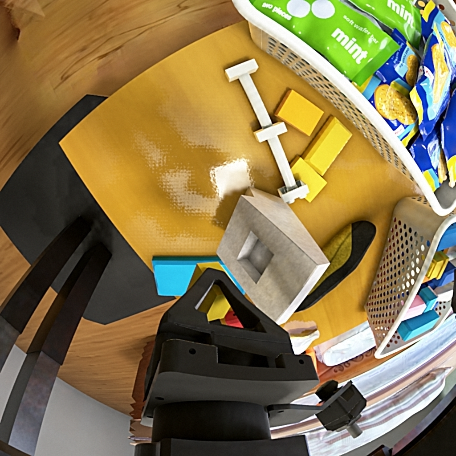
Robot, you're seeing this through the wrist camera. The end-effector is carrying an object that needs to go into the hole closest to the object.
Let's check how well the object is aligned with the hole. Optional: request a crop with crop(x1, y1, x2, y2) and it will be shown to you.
crop(130, 180, 330, 380)
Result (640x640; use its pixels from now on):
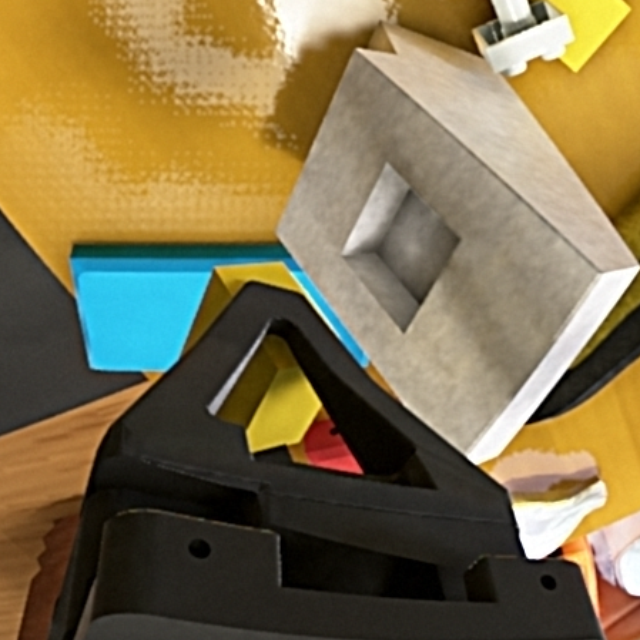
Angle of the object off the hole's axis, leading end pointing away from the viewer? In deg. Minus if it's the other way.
0
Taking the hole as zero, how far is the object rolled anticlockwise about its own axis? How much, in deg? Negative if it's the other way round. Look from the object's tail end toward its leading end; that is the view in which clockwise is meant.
-1
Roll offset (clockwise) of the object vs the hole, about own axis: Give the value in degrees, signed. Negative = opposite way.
1
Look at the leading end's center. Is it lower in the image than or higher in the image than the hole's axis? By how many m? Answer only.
lower, 0.0243 m
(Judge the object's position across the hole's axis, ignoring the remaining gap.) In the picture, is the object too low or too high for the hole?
It's too low in the picture.
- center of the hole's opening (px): [395, 248]
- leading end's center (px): [305, 350]
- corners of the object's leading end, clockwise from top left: [298, 274], [355, 352], [312, 425], [262, 348]
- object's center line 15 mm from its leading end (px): [255, 358]
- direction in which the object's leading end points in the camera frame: [0.79, 0.02, 0.61]
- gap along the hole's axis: 0.0342 m
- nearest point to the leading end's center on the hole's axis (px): [298, 254]
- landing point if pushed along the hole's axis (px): [402, 333]
